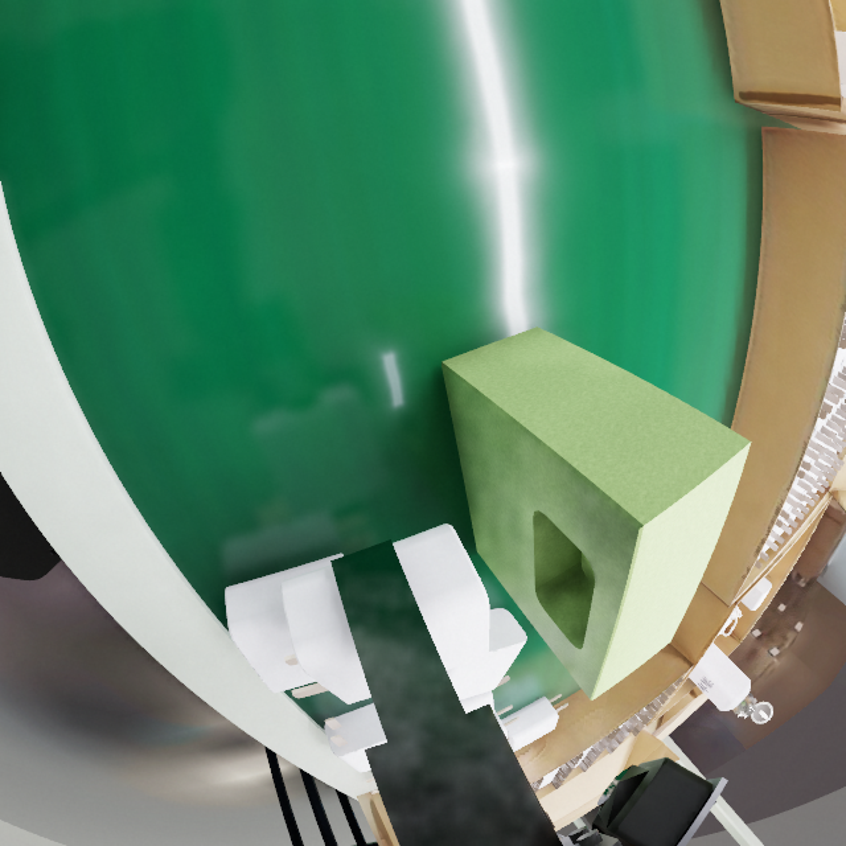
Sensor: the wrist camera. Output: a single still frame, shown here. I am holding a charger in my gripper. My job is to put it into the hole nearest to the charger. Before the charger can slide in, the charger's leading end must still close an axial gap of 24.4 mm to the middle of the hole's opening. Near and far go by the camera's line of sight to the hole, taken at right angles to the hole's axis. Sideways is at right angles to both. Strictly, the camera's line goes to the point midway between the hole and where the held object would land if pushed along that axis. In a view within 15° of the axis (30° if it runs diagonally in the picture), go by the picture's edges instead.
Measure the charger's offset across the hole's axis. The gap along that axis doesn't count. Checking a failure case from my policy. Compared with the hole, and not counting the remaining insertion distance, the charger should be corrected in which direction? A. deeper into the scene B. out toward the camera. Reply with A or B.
B
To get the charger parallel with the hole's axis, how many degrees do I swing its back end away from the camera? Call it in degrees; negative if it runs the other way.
-1
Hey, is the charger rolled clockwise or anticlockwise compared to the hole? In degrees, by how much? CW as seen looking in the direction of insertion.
9° clockwise
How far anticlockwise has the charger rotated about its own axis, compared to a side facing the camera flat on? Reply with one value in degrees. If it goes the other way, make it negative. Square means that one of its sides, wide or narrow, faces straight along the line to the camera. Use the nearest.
24
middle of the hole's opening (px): (560, 586)
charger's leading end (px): (471, 594)
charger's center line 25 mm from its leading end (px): (393, 624)
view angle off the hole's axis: 70°
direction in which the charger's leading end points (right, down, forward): [0.93, -0.32, 0.18]
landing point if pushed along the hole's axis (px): (538, 558)
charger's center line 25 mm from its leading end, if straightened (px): (396, 630)
